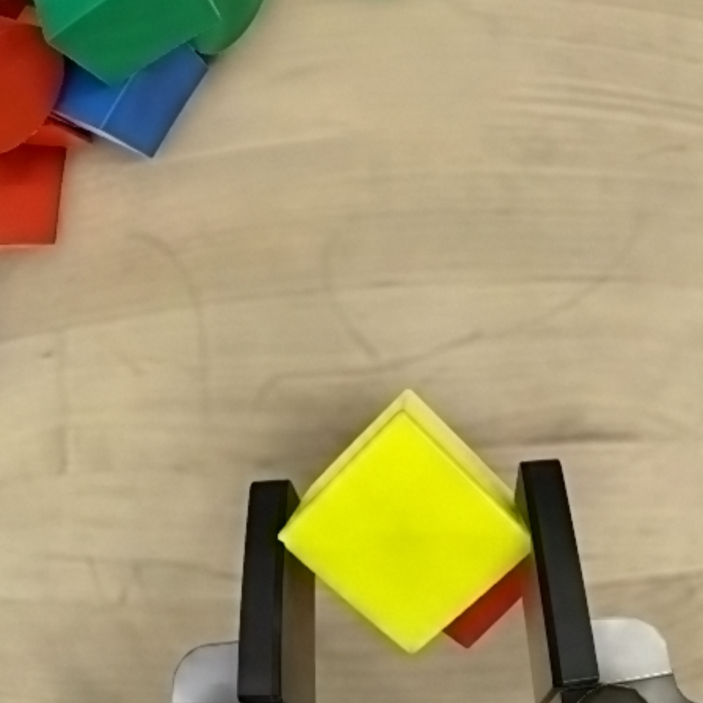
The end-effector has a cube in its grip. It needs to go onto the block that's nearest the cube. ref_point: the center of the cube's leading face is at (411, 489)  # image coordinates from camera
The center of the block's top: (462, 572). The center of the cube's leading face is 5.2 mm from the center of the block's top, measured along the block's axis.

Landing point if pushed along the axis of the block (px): (411, 482)

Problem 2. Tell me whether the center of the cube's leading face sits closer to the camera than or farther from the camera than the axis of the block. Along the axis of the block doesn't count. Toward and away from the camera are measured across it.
Closer

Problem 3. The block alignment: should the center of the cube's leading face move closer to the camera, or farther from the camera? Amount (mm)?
21.4 mm farther

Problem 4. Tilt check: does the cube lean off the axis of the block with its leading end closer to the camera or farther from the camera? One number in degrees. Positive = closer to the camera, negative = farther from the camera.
0
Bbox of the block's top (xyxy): [367, 480, 555, 651]

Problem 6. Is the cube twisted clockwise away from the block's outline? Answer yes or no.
Yes

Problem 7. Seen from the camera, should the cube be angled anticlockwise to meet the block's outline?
Yes
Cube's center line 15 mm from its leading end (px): (409, 513)
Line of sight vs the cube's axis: 16 degrees
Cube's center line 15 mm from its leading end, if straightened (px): (409, 513)

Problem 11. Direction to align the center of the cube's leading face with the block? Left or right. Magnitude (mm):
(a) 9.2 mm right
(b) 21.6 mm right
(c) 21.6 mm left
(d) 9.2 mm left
a

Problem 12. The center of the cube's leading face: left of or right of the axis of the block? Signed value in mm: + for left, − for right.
9.2
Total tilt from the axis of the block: 1 degree
